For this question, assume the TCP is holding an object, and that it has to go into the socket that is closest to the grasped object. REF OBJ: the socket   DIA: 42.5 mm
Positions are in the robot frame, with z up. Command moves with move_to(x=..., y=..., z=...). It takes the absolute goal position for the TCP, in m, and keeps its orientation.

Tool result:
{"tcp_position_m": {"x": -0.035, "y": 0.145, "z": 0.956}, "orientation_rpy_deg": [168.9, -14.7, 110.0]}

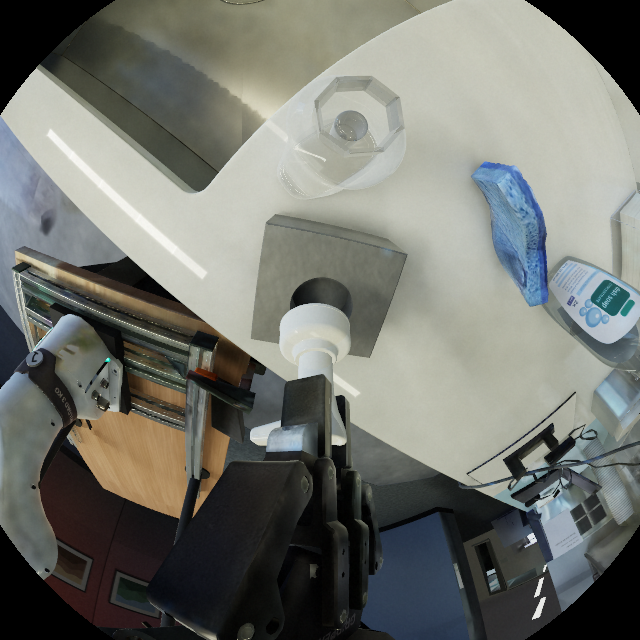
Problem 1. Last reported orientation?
[168.9, -14.7, 110.0]

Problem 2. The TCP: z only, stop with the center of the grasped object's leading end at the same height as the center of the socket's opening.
move_to(x=-0.035, y=0.145, z=0.933)
